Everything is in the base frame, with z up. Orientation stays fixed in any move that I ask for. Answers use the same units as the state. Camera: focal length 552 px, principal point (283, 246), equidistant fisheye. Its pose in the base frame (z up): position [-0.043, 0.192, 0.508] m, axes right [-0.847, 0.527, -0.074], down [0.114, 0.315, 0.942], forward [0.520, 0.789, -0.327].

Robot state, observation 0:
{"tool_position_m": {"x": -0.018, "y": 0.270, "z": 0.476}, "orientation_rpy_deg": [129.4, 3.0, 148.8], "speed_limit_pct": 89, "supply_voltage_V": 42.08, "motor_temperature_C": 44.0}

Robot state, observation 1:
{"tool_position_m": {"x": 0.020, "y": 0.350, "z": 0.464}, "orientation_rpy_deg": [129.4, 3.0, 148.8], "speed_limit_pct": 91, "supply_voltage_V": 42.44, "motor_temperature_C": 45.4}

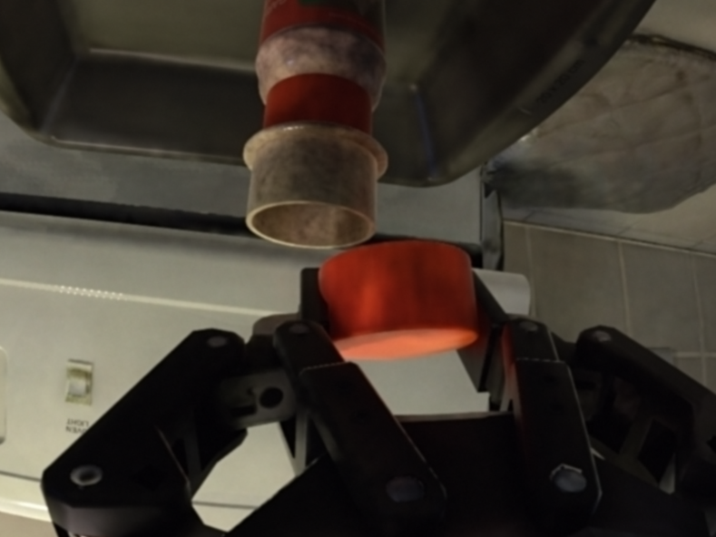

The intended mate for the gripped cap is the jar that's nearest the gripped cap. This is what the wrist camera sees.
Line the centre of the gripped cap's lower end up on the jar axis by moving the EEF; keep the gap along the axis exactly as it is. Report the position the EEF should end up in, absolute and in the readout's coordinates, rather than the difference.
{"x": 0.043, "y": 0.341, "z": 0.464}
